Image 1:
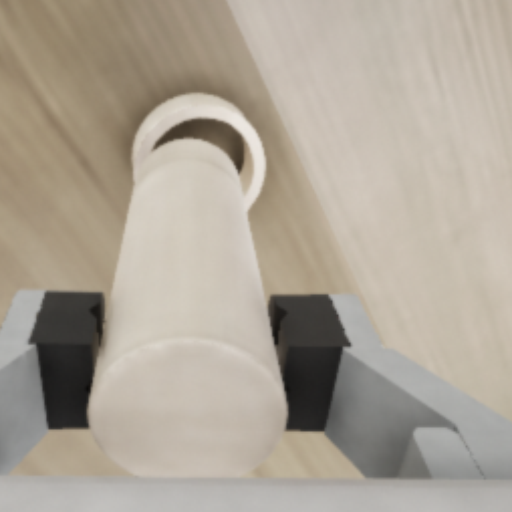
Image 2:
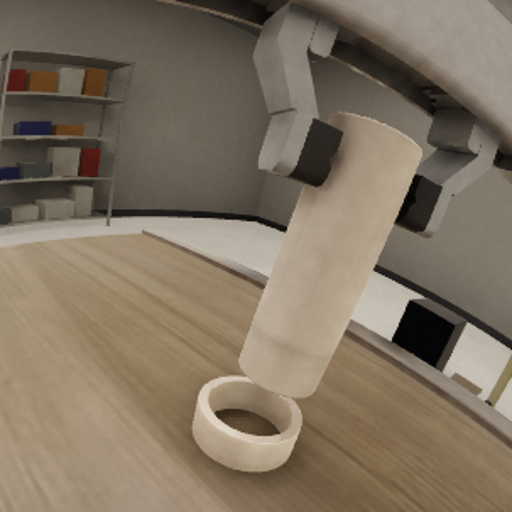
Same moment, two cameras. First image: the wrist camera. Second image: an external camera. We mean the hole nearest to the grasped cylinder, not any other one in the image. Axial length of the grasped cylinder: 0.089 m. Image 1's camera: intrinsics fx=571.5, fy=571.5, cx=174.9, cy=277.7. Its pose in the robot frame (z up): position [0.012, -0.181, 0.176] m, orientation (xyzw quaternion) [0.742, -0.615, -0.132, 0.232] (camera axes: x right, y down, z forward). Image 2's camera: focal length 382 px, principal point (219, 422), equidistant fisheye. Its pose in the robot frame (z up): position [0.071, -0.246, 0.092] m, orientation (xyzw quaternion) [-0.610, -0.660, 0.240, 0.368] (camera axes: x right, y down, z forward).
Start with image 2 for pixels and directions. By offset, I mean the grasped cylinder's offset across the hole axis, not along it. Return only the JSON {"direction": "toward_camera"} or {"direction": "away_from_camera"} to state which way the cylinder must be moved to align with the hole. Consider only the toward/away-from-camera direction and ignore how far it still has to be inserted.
{"direction": "toward_camera"}
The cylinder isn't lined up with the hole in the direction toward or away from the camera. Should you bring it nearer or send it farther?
Nearer
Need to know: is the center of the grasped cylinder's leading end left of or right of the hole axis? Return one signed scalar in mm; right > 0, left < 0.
+5.4
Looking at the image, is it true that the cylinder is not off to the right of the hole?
No
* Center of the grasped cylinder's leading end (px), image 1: (187, 189)
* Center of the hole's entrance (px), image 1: (200, 172)
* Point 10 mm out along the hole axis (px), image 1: (204, 184)
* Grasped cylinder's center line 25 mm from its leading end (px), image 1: (187, 228)
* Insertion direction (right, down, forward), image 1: [-0.09, -0.51, 0.86]
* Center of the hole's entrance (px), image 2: (251, 406)
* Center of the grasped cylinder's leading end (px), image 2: (277, 374)
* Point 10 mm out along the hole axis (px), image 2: (258, 384)
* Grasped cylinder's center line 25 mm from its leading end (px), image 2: (304, 311)
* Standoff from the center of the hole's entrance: 15.1 mm
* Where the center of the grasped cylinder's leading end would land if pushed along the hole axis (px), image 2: (265, 407)
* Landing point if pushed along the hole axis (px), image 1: (181, 171)
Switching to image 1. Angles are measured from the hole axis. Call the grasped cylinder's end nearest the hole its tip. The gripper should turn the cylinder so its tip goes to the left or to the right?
So the tip goes to the left.
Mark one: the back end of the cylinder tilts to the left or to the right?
left
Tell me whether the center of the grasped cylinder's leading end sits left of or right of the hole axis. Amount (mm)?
5.2 mm left
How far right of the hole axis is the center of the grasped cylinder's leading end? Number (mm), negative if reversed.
-5.2
